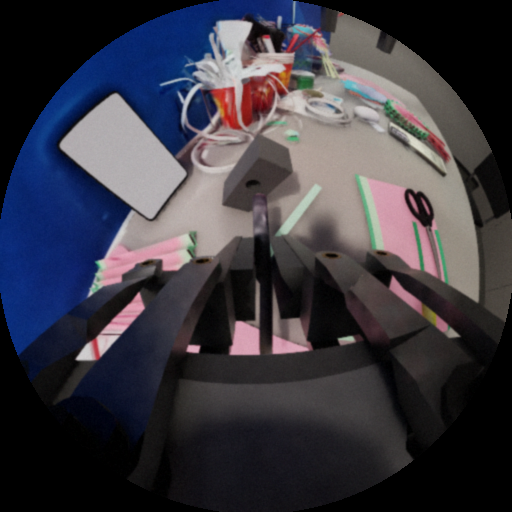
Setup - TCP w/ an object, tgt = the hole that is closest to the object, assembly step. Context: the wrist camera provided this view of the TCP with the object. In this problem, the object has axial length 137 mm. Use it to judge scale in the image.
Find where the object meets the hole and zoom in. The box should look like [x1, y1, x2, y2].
[210, 140, 310, 240]
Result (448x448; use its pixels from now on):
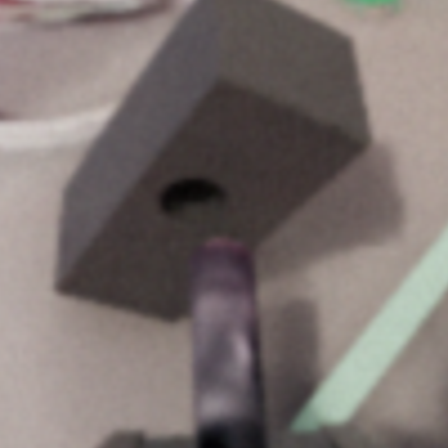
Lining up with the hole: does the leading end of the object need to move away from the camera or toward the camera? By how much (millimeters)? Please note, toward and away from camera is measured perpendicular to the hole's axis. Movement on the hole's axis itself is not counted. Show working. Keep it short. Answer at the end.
Leading end at (221, 252), hole at (193, 201)
Gap along the axis ≈ 14.0 mm
Pushed straight in, it lands at (219, 191)
Its miss has a component of 9.4 px toward the camera
Scale that way ≈ 3.46 px/mm
Offset = 9.4 / 3.46 = 2.7 mm
So: 2.7 mm away
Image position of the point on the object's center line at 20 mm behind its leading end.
(226, 352)
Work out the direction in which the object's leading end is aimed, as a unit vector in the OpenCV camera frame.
[-0.03, -0.95, 0.31]
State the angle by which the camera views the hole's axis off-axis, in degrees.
50
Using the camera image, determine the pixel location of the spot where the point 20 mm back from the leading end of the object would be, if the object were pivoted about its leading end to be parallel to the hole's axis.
(224, 353)
